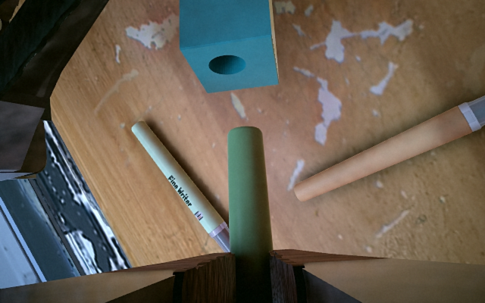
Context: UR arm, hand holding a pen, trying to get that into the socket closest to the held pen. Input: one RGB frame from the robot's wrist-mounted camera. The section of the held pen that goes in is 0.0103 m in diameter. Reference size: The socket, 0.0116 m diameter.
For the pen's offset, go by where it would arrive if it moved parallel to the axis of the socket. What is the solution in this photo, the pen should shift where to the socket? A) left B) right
A
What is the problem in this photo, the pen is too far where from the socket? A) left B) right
B
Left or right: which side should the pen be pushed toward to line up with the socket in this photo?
left
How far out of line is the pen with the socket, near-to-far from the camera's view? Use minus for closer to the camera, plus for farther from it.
-8.8 mm
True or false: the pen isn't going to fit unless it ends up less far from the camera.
False
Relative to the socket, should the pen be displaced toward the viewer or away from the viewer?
Away from the viewer
